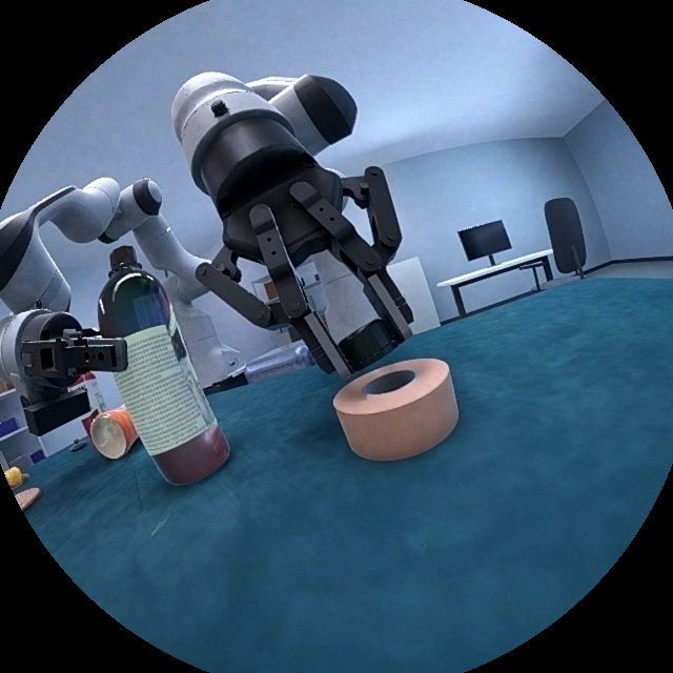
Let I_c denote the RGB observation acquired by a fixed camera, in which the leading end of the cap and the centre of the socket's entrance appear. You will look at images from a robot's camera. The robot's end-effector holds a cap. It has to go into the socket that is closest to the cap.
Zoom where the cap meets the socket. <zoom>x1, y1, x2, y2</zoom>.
<zoom>330, 310, 440, 420</zoom>
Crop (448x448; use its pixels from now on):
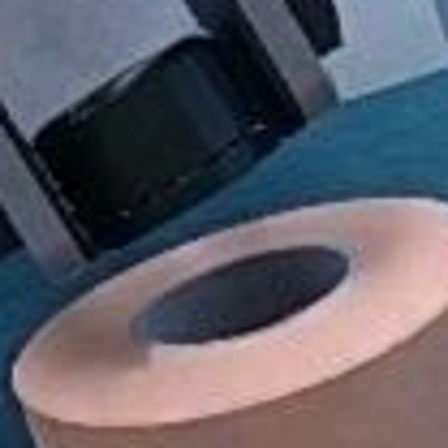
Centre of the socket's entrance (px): (244, 292)
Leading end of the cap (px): (190, 197)
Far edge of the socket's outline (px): (233, 261)
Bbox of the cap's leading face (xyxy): [98, 140, 282, 256]
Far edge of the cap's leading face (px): (191, 187)
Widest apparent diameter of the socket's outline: 220 px
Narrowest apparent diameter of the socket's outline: 73 px
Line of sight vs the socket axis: 70.6 deg
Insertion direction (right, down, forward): [0.34, 0.94, 0.10]
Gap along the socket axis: 16 mm
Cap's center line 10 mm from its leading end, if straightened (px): (167, 129)
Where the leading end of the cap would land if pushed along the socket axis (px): (225, 302)
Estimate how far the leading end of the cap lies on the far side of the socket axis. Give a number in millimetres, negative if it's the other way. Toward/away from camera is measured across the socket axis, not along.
-1
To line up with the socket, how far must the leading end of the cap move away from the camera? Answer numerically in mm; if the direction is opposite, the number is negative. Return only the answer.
1
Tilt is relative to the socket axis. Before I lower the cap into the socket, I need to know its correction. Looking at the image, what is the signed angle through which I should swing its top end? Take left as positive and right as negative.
-13.1°
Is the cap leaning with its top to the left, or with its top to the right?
Top to the left
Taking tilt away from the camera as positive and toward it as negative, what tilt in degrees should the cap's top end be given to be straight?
-8.3°
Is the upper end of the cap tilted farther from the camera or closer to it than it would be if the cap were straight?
farther
